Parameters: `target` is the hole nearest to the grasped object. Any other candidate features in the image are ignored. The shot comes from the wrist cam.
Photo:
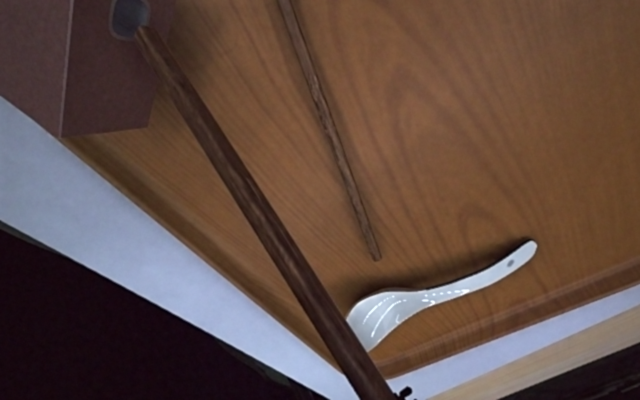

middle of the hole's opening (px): (130,18)
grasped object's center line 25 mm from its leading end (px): (186,98)
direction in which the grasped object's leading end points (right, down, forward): [-0.56, -0.80, 0.22]
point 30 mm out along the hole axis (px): (207,66)
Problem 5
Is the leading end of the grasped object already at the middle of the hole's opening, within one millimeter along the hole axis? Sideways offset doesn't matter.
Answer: no
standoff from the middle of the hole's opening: 1.10 cm
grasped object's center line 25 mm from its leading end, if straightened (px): (213,77)
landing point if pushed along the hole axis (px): (116,16)
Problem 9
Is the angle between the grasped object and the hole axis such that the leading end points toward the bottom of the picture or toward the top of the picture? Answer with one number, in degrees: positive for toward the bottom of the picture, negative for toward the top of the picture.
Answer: -20
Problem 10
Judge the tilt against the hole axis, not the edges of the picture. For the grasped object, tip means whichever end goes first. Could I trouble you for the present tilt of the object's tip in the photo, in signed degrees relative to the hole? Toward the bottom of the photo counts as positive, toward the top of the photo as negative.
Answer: -20°
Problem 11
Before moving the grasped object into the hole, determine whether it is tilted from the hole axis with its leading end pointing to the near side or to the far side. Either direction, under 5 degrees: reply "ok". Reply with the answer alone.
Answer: far side
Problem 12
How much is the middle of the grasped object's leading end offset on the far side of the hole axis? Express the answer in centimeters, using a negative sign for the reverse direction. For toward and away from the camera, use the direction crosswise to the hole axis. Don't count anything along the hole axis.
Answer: -0.41
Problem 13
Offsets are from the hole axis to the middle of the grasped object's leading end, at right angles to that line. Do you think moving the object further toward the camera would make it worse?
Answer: Yes
